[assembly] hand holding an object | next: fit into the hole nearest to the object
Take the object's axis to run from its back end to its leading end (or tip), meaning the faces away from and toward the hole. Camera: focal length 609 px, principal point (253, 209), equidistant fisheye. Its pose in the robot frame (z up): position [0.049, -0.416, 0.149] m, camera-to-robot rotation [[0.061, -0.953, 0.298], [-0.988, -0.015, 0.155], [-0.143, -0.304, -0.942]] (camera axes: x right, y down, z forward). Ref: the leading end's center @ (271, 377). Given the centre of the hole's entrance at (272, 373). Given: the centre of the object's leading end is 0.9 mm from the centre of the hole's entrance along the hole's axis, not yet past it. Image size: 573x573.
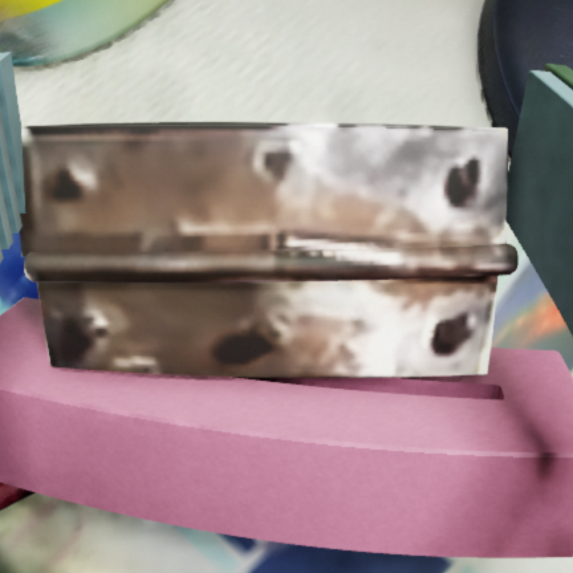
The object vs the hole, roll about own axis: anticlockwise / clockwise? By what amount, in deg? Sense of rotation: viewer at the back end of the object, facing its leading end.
Anticlockwise, 10°
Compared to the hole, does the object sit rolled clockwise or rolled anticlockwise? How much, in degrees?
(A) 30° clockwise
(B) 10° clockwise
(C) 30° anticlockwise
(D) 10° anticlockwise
D
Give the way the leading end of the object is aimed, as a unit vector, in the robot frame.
[-0.85, 0.05, -0.53]
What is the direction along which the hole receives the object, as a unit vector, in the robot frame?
[-0.84, 0.05, -0.54]
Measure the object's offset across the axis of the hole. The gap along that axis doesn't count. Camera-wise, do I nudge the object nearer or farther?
farther
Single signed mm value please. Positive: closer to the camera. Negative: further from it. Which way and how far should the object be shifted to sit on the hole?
-2.6
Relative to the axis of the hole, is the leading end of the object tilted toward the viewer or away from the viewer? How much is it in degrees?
Toward, 1°
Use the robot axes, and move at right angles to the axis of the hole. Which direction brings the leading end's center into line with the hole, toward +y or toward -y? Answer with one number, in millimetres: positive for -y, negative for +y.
0.0
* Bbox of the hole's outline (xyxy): [64, 340, 503, 398]
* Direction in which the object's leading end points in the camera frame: [-0.03, 0.97, 0.25]
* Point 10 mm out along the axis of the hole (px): (275, 318)
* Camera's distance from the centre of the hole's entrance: 9.9 cm
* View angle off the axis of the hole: 59°
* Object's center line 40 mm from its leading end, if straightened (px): (282, 117)
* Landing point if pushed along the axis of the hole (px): (270, 382)
